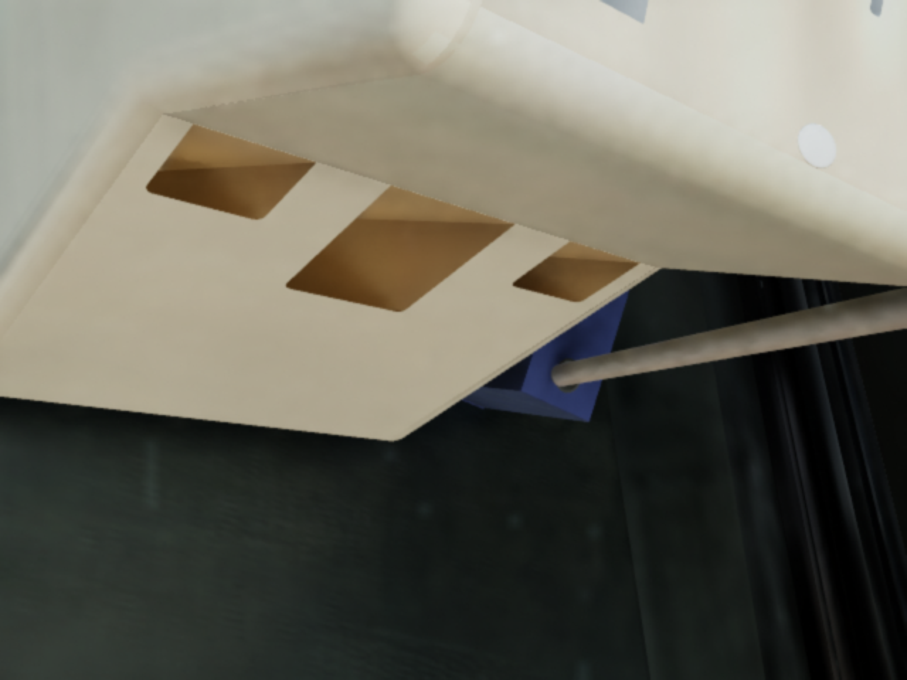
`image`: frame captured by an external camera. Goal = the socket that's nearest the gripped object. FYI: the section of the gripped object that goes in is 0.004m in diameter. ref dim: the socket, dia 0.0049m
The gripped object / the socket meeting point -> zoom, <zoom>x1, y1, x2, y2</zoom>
<zoom>530, 280, 760, 510</zoom>
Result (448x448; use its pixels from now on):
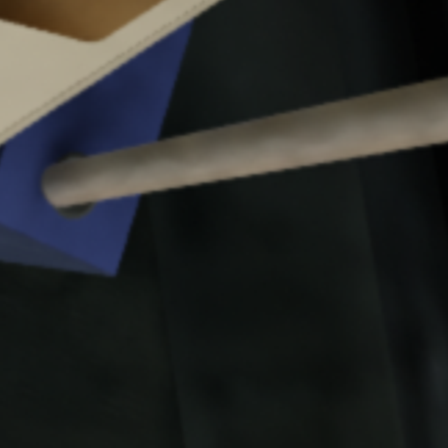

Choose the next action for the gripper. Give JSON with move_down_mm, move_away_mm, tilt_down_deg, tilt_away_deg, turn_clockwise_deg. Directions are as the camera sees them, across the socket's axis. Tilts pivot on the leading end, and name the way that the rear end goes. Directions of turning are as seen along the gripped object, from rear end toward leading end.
{"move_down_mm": -0.3, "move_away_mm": 2.9, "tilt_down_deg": 11, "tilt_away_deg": -6, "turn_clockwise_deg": 0}

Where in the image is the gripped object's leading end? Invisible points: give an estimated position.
(50, 186)

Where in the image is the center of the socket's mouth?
(74, 185)

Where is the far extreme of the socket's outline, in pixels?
(97, 187)

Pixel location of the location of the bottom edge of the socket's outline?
(72, 214)

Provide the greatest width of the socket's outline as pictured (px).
58

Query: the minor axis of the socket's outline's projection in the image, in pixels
45

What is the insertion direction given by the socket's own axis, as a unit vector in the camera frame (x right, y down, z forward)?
[-0.54, -0.02, 0.84]

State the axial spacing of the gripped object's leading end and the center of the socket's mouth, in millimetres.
0

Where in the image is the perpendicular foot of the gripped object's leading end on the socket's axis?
(77, 185)

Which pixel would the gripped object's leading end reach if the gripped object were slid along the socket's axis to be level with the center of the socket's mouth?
(48, 186)

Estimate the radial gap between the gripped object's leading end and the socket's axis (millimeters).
3
